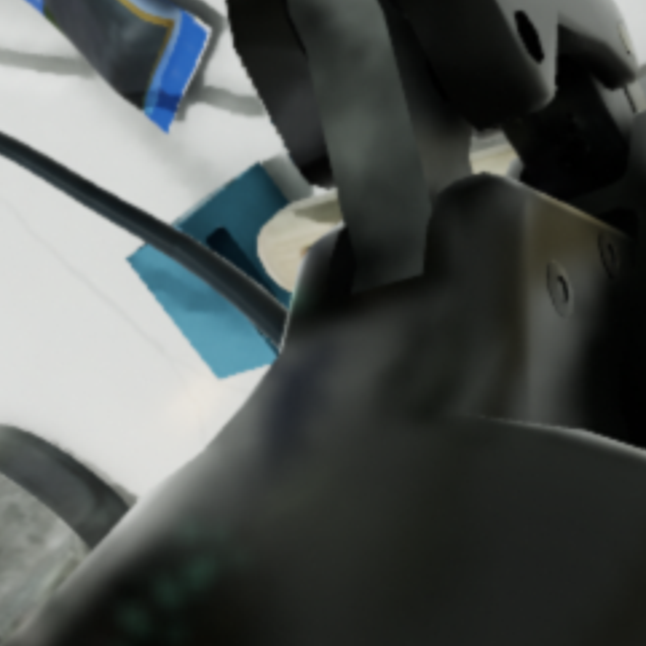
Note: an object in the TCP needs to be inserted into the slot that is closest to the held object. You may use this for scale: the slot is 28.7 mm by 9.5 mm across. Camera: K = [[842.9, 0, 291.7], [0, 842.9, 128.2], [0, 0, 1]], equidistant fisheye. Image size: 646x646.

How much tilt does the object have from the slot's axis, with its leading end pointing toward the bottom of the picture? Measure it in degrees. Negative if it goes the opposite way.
-10.3

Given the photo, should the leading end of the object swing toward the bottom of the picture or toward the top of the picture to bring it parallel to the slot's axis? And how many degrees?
Down, 10.3°

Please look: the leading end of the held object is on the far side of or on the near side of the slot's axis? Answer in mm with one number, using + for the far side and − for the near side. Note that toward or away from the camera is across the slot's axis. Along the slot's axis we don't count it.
-0.4

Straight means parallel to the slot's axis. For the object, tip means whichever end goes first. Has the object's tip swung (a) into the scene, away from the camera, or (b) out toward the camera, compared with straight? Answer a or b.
b

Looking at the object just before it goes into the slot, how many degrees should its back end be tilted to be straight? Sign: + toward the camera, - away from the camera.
+4.8°

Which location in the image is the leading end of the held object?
(269, 259)

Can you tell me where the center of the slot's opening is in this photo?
(241, 269)

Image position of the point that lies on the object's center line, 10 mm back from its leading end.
(294, 254)

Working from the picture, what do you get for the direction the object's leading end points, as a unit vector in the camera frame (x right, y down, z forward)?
[-0.71, 0.25, 0.66]

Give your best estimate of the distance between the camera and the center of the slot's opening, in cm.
25.5 cm

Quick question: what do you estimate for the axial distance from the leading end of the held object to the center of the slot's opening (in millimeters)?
14.8 mm

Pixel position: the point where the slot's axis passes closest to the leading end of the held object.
(269, 256)

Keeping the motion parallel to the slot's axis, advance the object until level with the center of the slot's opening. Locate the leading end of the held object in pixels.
(241, 272)
